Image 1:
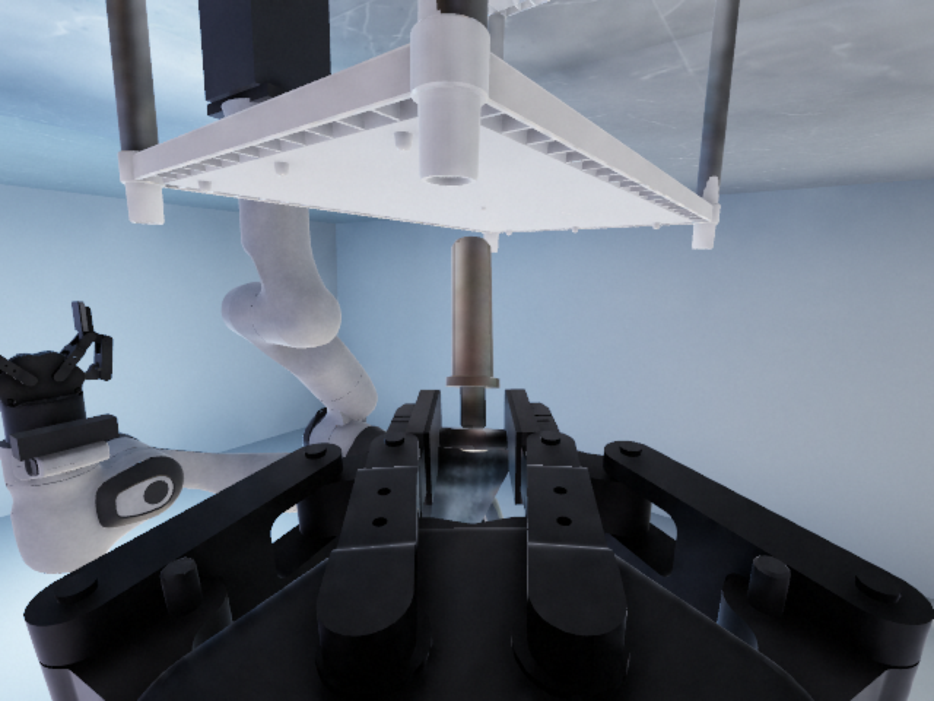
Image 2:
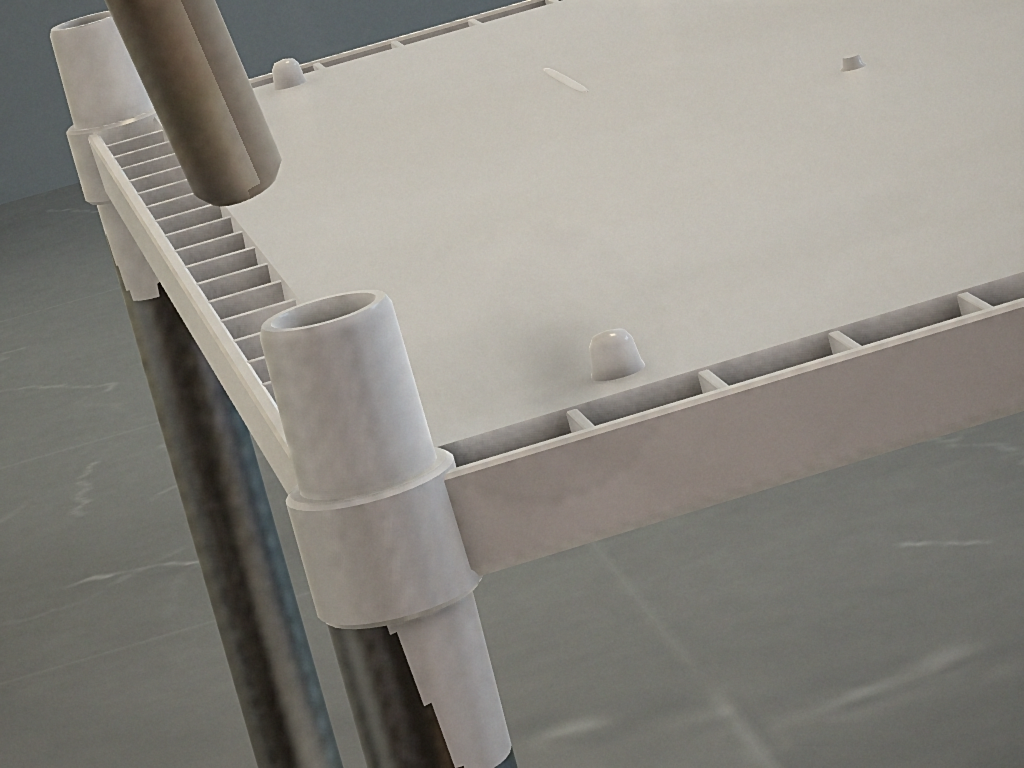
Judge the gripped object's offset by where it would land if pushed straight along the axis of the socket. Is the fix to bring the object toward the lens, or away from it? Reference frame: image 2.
Toward the lens, 4.6 mm.
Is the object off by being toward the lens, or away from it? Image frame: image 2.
Away from the lens, 4.6 mm.
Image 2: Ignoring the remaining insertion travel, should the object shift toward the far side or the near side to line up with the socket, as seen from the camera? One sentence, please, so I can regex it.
It should shift toward the near side.
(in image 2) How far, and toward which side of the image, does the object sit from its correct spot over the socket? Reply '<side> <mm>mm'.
left 6.7mm
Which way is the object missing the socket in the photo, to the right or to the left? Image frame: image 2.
It's missing it to the left.
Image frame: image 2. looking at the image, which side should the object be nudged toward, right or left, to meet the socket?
right
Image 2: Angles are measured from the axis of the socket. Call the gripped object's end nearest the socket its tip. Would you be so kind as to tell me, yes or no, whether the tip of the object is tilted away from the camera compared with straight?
Yes
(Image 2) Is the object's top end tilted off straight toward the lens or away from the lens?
Toward the lens, 11 degrees.
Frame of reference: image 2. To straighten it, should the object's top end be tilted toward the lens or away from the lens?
Away from the lens, 11 degrees.
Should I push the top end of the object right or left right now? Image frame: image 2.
Right
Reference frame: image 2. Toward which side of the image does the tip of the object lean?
Right
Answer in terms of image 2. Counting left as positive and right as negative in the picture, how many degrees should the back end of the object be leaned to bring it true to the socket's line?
-7°
